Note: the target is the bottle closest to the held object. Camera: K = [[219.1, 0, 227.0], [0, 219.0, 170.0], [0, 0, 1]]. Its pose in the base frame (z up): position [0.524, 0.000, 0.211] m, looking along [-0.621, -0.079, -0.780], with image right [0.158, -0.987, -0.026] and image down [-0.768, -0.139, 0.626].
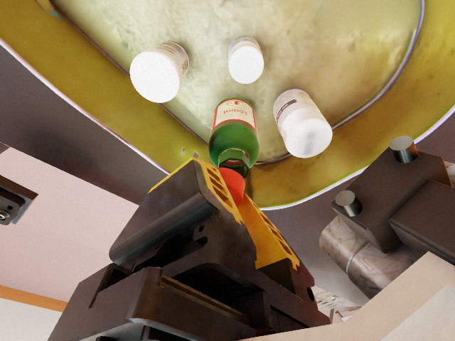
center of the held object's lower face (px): (225, 181)
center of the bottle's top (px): (233, 170)
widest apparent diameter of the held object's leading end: 40 px
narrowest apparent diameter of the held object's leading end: 25 px
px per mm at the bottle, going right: 1.5
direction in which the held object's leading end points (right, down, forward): [0.19, -0.71, 0.68]
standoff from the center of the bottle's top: 4.8 mm
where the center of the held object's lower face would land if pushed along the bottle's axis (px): (225, 176)
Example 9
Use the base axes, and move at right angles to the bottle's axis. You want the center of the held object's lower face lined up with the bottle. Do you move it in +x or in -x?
+x
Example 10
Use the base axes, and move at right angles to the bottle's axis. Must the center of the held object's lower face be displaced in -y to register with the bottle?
yes
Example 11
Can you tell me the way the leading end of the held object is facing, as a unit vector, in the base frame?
[0.16, -0.14, -0.98]
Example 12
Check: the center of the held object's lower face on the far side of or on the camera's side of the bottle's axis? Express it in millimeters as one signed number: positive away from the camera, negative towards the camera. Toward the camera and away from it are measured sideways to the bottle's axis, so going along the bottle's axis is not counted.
5.6
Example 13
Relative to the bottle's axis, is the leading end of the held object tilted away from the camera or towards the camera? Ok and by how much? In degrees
8 deg towards
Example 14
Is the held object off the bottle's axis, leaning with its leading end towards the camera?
yes
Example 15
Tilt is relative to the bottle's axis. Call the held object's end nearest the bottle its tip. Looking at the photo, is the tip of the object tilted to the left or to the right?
To the right.
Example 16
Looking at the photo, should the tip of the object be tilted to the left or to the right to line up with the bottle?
To the left.
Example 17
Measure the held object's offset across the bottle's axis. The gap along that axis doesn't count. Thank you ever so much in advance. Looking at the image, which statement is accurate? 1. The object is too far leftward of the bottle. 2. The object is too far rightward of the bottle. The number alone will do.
1
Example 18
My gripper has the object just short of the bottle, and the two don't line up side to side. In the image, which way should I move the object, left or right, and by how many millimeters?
Right, 5.0 mm
